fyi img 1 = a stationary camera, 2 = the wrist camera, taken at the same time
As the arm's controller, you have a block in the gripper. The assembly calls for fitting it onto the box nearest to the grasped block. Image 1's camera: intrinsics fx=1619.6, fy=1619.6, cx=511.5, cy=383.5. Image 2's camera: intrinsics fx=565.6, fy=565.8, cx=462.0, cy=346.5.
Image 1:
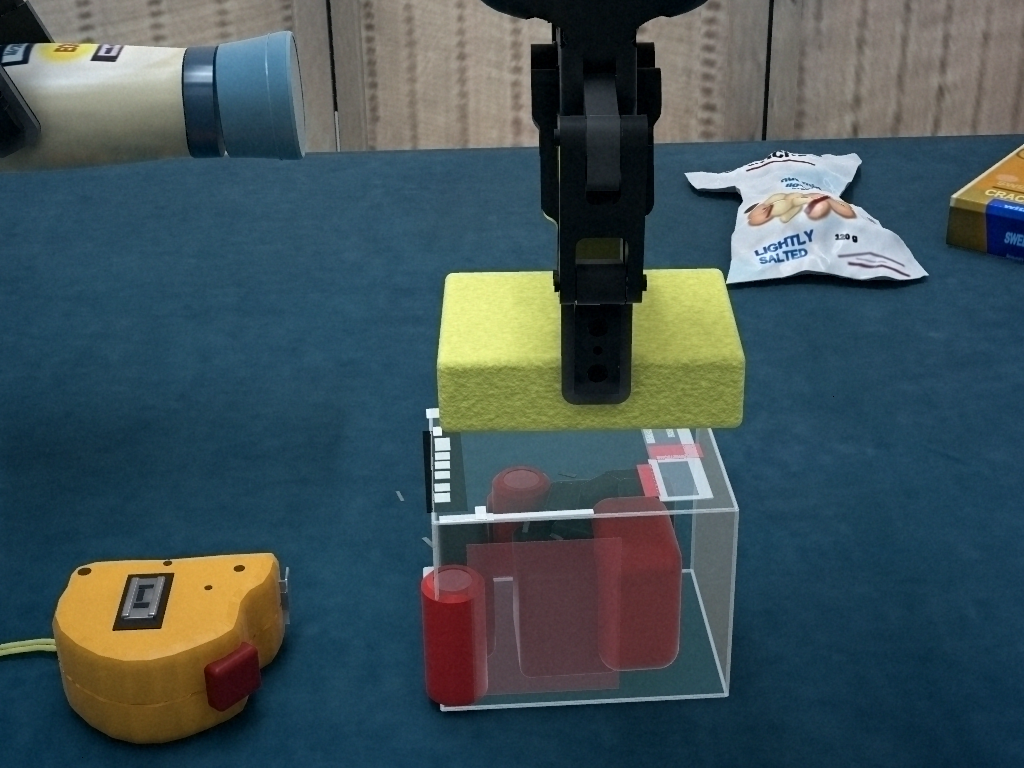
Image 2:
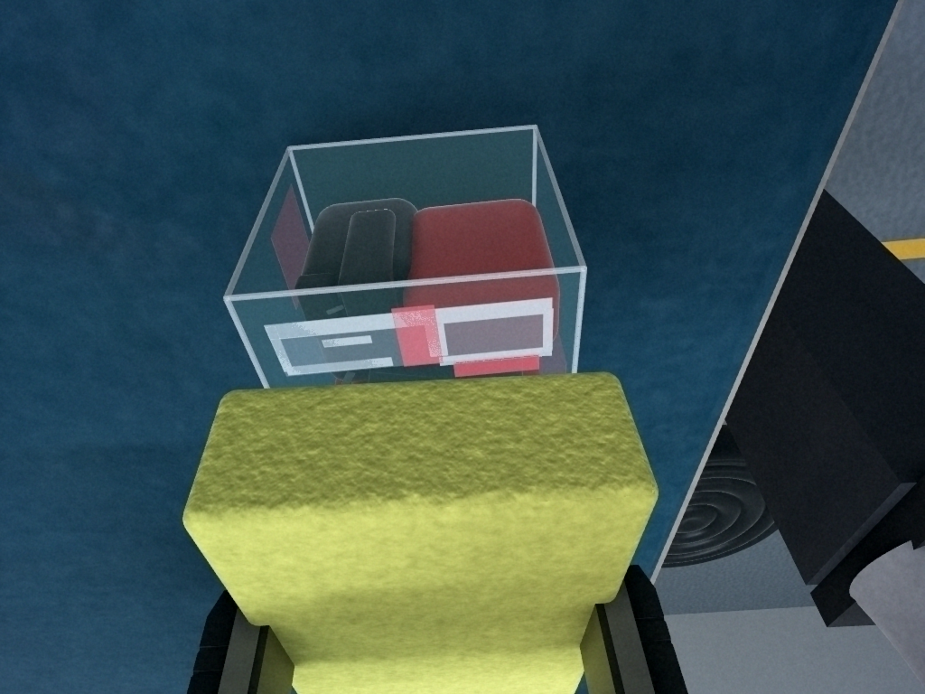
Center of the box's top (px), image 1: (571, 454)
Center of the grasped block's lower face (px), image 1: (587, 381)
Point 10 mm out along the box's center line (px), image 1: (571, 429)
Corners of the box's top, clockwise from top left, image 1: (421, 407), (701, 395), (741, 508), (424, 523)
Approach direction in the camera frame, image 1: [0.02, 0.89, 0.46]
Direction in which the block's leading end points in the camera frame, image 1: [0.02, 0.88, 0.48]
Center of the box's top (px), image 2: (430, 433)
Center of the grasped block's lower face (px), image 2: (433, 518)
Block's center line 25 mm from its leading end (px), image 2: (436, 629)
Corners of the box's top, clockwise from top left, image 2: (218, 297), (590, 266), (564, 518), (330, 536)
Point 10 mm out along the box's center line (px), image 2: (430, 463)
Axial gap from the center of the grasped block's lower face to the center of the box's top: 29 mm
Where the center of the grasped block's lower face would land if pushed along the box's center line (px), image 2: (433, 421)
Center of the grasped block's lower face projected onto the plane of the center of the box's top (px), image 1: (586, 456)

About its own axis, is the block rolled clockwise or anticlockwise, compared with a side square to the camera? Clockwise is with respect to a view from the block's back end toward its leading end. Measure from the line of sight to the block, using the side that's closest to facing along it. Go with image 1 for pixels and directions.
Anticlockwise

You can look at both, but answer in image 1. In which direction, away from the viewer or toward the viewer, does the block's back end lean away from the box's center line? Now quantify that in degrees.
Toward, 1°

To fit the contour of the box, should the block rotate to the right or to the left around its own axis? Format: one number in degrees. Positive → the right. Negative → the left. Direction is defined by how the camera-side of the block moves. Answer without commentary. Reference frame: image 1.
4

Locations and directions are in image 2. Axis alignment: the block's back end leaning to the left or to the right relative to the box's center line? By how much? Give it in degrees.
Right, 1°
